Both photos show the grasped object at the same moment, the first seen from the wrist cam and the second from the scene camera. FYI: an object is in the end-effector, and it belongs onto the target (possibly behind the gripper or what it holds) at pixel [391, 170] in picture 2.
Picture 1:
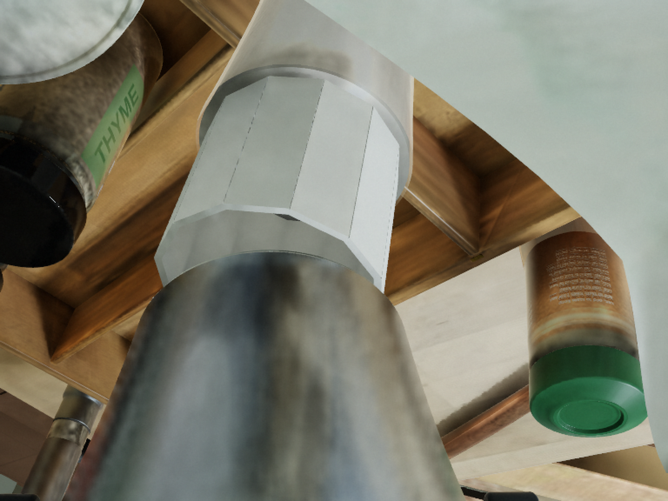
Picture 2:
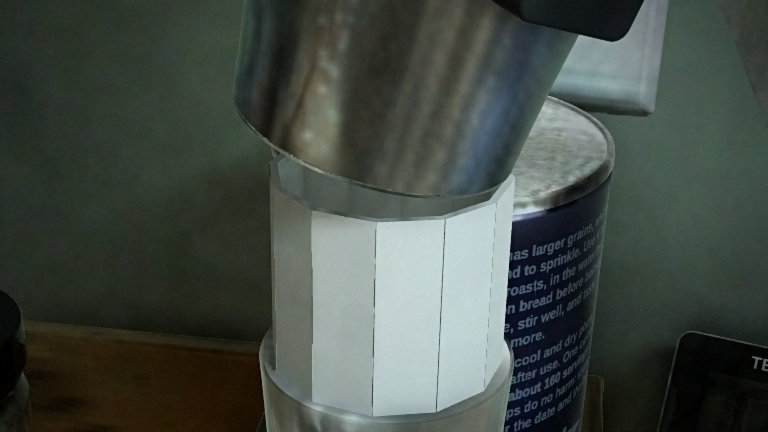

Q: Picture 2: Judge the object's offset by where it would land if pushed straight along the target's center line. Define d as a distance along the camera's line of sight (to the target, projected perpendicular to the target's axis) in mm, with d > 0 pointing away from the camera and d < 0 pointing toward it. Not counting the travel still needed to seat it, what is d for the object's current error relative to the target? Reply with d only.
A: -6
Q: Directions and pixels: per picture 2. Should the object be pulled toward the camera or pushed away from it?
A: pushed
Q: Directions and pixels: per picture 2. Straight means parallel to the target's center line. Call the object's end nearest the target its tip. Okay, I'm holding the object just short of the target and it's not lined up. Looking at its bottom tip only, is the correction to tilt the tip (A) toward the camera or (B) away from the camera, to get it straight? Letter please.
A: A
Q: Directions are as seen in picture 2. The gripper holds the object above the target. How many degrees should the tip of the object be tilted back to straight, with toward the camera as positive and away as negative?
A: +3°
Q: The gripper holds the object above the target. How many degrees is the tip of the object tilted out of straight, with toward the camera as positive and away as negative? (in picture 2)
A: -3°
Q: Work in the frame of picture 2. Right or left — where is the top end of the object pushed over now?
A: It is pushed over to the right.
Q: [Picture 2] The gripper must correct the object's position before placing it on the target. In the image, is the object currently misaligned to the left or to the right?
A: To the left
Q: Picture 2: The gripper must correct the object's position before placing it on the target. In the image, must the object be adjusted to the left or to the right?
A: To the right
